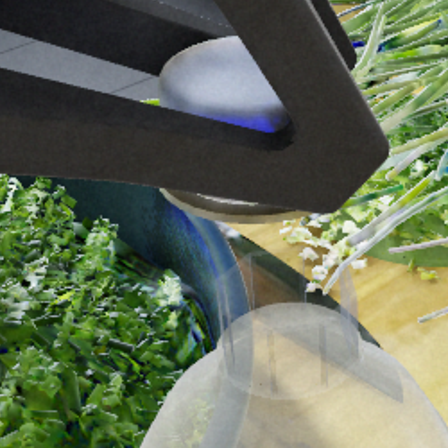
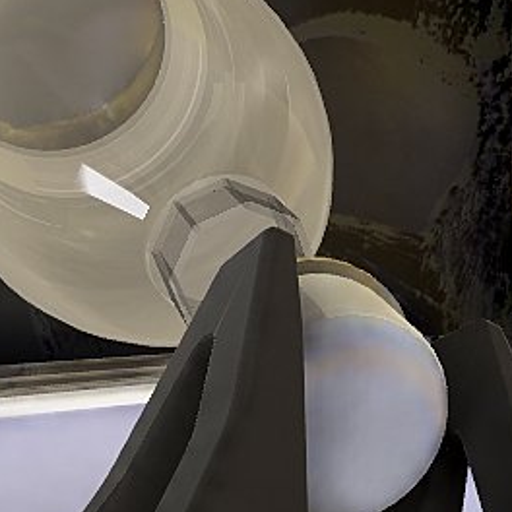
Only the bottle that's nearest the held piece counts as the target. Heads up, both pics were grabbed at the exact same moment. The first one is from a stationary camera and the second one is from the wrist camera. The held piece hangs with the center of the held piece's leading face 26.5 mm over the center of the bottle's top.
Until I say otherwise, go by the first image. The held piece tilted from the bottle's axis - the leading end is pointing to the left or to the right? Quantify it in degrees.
Left, 1 degree
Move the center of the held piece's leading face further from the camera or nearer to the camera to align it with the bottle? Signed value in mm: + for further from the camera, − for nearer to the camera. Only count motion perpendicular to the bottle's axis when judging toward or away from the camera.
+2.6
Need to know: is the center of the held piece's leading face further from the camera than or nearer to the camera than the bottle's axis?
Nearer
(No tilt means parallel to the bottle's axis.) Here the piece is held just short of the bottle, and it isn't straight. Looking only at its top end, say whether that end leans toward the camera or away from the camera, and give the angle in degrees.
Away from the camera, 4°
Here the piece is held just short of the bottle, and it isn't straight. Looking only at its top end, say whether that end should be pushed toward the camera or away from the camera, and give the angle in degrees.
Toward the camera, 4°
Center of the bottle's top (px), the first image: (285, 287)
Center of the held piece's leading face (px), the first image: (259, 171)
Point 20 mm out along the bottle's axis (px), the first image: (280, 194)
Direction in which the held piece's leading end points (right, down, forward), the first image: [-0.01, 0.85, 0.53]
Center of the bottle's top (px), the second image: (245, 276)
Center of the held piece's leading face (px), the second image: (302, 367)
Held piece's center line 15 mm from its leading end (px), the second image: (335, 412)
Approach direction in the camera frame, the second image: [-0.27, -0.25, 0.93]
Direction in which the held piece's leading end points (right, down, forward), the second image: [-0.22, -0.21, 0.95]
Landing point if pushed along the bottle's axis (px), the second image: (248, 298)
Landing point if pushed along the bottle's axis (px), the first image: (268, 298)
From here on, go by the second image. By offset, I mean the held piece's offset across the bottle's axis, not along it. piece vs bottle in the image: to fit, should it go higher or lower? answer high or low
high
